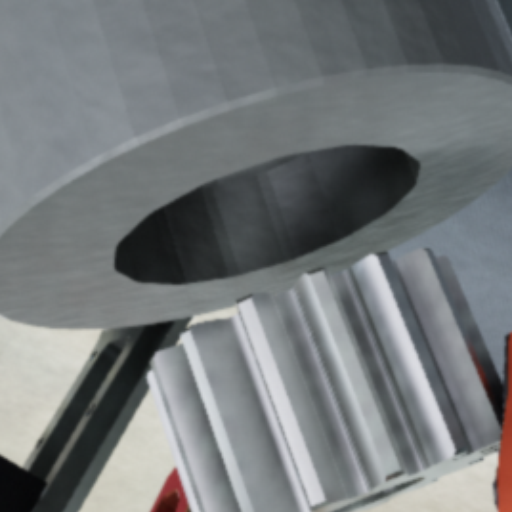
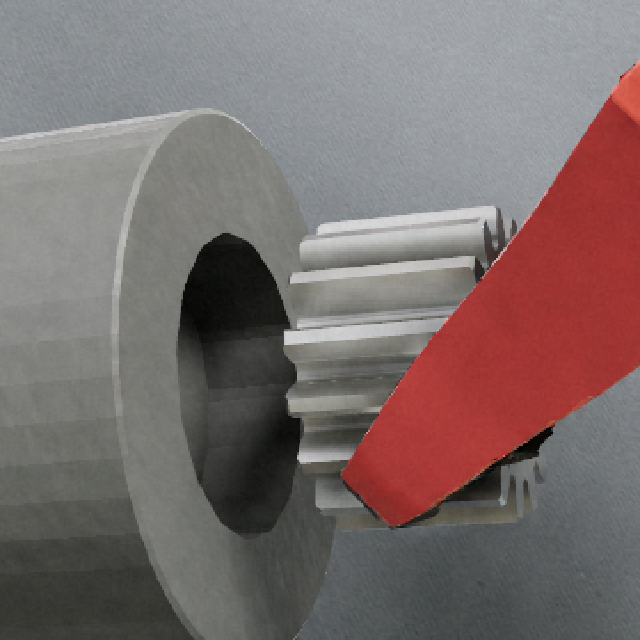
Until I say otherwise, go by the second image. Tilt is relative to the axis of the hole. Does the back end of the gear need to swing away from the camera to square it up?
No
